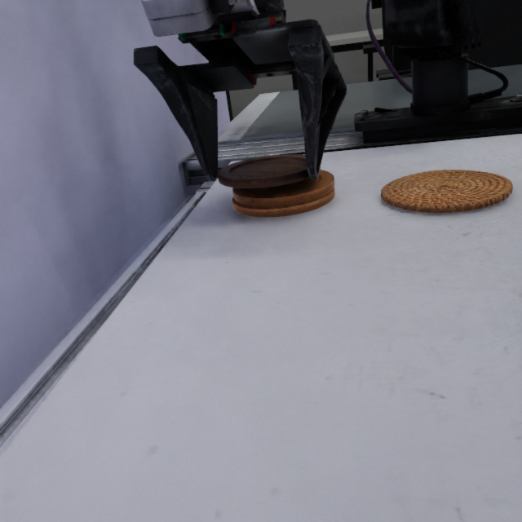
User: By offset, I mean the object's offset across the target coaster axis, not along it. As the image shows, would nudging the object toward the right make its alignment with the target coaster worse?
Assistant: No

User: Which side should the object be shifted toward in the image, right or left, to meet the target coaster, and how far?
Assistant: Right, 10.9 mm
